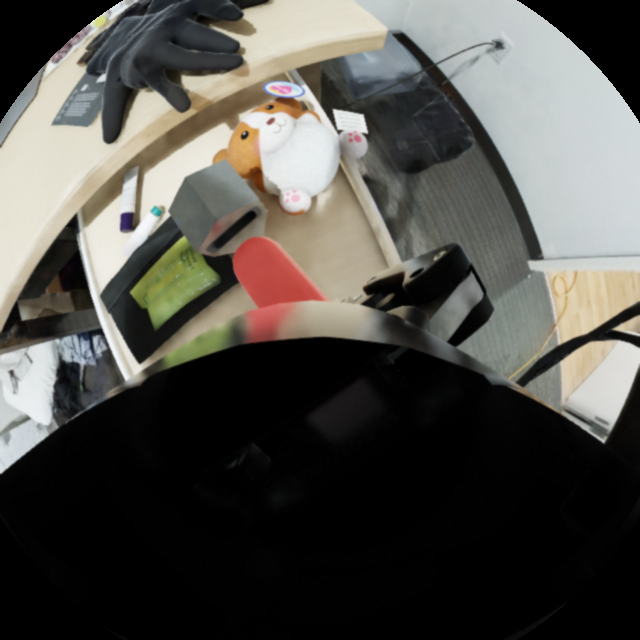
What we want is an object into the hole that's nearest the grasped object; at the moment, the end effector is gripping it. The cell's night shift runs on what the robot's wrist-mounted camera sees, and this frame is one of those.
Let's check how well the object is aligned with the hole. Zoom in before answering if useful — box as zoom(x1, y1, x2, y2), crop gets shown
zoom(130, 190, 290, 350)
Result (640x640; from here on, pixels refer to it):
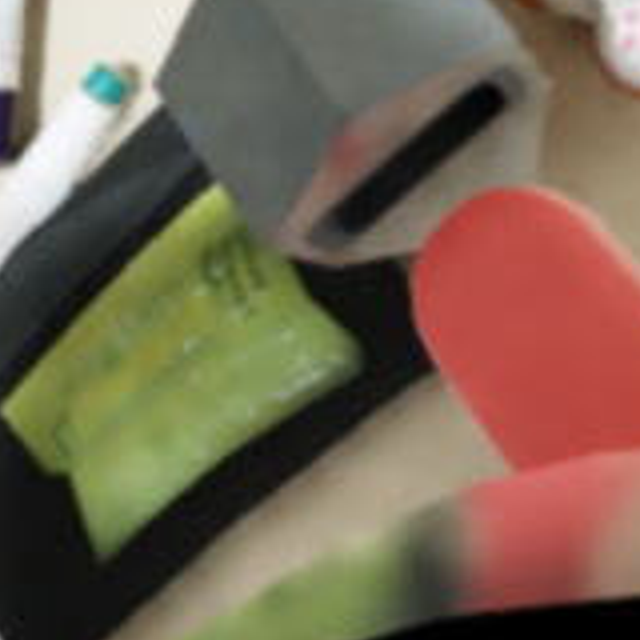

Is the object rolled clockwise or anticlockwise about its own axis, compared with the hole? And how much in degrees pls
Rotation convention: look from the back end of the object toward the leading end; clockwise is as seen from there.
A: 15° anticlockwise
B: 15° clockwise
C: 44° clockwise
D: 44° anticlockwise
A

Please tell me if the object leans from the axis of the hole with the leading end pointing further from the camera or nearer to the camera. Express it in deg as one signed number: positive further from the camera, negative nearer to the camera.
-1

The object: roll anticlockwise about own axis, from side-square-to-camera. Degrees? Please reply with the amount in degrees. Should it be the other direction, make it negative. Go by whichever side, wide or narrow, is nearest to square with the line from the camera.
23
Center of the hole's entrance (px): (416, 160)
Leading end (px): (457, 217)
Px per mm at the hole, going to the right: 6.0
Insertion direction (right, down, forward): [-0.62, -0.78, -0.10]
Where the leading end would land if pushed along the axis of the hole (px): (417, 166)
